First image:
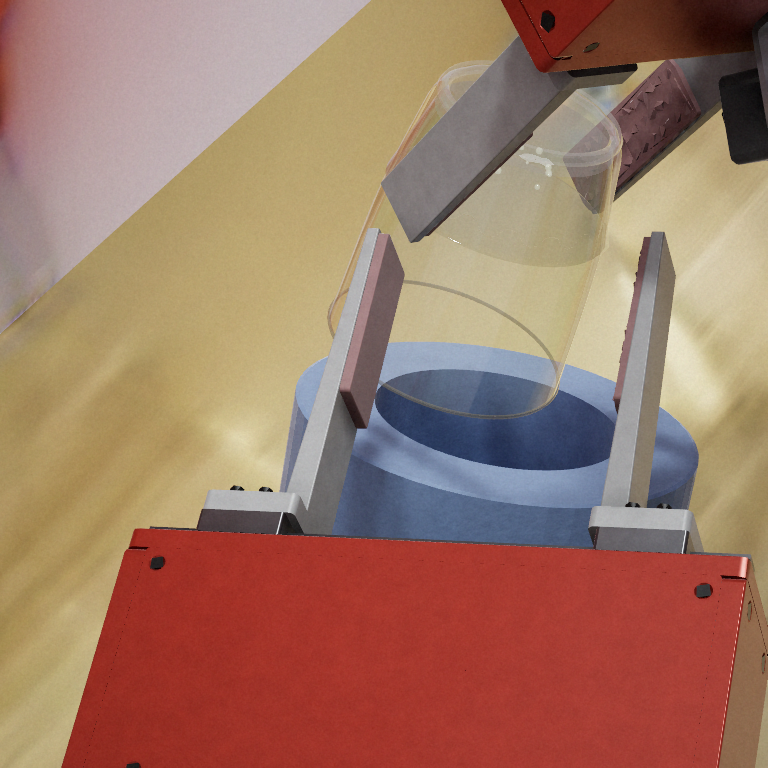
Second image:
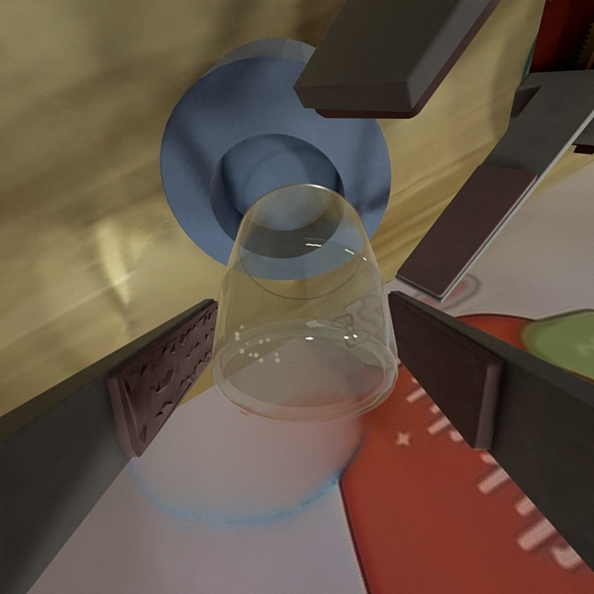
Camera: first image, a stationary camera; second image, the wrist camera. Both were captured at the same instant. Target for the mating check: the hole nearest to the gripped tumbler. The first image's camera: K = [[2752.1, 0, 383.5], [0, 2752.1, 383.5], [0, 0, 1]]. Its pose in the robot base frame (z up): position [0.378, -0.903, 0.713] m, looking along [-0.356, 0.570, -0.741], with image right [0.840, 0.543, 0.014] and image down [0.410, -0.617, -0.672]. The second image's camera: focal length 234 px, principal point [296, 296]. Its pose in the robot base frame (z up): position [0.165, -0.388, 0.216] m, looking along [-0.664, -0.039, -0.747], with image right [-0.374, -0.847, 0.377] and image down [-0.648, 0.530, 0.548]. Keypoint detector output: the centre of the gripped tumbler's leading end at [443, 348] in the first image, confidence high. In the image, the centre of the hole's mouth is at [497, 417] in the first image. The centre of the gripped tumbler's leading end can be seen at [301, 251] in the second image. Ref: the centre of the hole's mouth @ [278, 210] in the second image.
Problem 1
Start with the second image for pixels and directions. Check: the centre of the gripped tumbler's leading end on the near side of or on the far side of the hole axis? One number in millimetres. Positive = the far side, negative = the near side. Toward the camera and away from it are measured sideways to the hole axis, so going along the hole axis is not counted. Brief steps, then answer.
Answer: The second image: leading end at [301, 251], hole at [278, 210]
The first image: leading end at [443, 348], hole at [497, 417]
Let g be the gap along the axis, d the offset away from the second image's camera, and s the offset to the right in the second image
s ≈ 14.0 mm
In the second image it looks 21.0 mm out along the axis: 0.54 g + 0.84 d - 0.08 s = 21.0
In the first image it looks 17.7 mm out along the axis: 0.93 g + 0.27 d - 0.25 s = 17.7
Solving: g = 18.6 mm, d = 14.4 mm
Final answer: 14.4
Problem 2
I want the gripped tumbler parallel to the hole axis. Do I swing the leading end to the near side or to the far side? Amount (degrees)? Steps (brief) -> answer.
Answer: Leading end at [301, 251]
50 mm back along its center line: [302, 311]
If it were straight, that would be at [302, 326]
The difference has a component of 13.1 px to the near side
At about 1.22 px/mm, that's 13.1 / 1.22 = 10.7 mm
Its tail end leans asin(10.7 / 50) = 12° that way, so its leading end points to the far side
Final answer: 12° to the near side
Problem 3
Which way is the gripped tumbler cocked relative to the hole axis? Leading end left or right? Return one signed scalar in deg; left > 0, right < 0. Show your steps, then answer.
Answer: Leading end at [301, 251]
50 mm back along its center line: [302, 311]
If it were straight, that would be at [302, 326]
The difference has a component of 1.6 px left
At about 2.29 px/mm, that's 1.6 / 2.29 = 0.7 mm
Its tail end leans asin(0.7 / 50) = 1° that way, so its leading end points right
Final answer: -1
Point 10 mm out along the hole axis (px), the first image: [503, 387]
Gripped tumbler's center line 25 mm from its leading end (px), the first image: [468, 279]
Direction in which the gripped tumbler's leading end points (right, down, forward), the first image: [-0.29, 0.82, 0.50]
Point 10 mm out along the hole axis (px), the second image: [277, 220]
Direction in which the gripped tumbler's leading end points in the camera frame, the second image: [0.00, -0.65, 0.76]
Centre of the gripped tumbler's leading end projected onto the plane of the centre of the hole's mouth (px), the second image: [301, 231]
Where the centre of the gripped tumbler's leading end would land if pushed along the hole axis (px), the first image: [433, 404]
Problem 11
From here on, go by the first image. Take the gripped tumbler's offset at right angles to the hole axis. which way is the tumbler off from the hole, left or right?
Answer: left
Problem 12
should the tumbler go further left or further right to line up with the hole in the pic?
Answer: further right
